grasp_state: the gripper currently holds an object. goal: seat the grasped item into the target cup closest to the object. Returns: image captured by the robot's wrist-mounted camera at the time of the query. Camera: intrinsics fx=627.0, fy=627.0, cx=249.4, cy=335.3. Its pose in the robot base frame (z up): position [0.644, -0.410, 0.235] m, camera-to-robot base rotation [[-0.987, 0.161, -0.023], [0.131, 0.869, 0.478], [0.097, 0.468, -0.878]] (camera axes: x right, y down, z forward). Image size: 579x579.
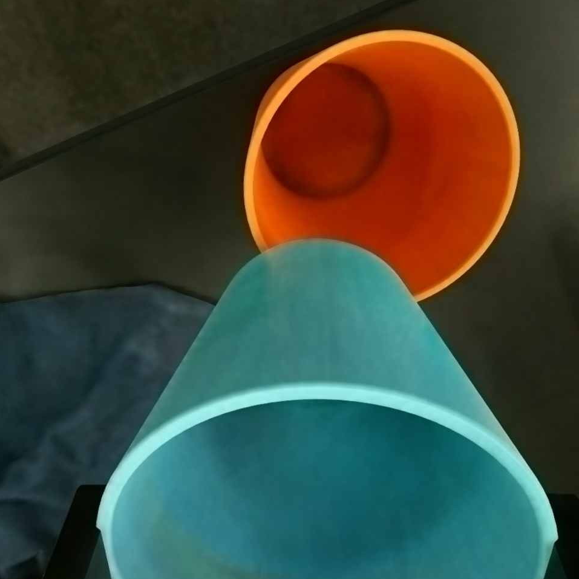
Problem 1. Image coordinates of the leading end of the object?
(314, 326)

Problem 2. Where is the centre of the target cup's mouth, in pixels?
(383, 185)

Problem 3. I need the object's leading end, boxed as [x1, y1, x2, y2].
[219, 236, 413, 403]

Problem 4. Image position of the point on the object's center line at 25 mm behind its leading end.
(315, 376)

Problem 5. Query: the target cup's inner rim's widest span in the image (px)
275 px

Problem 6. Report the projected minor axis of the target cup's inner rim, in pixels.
242 px

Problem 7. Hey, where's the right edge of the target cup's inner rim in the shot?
(510, 182)

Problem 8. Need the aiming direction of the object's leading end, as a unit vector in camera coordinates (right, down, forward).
[0.08, -0.52, 0.85]

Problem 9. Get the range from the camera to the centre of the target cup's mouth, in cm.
18.5 cm

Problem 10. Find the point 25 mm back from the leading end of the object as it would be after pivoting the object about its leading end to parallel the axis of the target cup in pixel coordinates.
(333, 371)

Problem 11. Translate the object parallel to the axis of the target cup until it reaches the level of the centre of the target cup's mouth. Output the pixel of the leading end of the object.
(306, 307)

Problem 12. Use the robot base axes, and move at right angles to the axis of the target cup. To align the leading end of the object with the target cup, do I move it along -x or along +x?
-x

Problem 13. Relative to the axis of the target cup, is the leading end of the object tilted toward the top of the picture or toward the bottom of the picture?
up

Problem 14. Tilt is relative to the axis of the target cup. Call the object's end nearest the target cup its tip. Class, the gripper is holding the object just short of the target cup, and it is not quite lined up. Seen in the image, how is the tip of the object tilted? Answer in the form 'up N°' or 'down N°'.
up 3°

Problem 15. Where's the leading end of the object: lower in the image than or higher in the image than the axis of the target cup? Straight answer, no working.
lower

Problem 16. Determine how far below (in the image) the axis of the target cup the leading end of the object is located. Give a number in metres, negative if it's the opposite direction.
0.0368

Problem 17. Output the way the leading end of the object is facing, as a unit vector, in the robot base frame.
[-0.18, -0.03, -0.98]

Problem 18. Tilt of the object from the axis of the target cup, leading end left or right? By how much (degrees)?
right, 10 degrees

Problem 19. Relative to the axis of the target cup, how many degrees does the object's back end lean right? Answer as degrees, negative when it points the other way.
-10

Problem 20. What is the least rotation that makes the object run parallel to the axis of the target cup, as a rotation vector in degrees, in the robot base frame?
[2, -11, 0]
